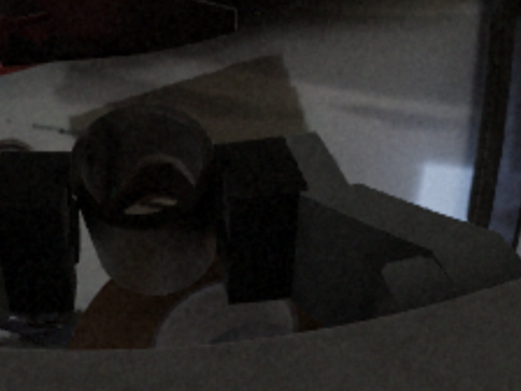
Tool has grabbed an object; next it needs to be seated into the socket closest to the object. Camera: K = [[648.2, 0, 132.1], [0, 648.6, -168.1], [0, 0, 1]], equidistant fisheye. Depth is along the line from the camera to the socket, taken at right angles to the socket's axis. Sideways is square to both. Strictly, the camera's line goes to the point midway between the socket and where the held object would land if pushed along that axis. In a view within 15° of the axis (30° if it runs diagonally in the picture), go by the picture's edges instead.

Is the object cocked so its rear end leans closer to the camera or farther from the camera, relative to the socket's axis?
closer
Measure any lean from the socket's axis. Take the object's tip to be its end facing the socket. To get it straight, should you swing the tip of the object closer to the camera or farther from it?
closer
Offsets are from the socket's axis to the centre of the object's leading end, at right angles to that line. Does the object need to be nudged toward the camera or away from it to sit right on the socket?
Toward it
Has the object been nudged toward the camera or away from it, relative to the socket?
Away from it
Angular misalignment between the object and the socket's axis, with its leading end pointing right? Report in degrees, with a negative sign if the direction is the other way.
-8.8
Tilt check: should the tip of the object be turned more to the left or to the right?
right
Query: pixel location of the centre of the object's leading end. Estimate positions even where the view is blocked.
(157, 241)
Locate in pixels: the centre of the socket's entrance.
(222, 337)
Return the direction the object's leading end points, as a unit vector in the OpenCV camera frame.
[0.11, 0.88, 0.47]
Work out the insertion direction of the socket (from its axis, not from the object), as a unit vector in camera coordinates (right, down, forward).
[0.38, 0.90, 0.21]
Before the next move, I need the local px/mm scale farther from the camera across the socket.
4.6
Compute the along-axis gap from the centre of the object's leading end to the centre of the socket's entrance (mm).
15.2 mm
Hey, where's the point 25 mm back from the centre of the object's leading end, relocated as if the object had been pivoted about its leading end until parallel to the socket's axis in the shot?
(94, 141)
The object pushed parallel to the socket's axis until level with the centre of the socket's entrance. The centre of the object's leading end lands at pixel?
(188, 288)
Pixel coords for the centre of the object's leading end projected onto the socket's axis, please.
(192, 292)
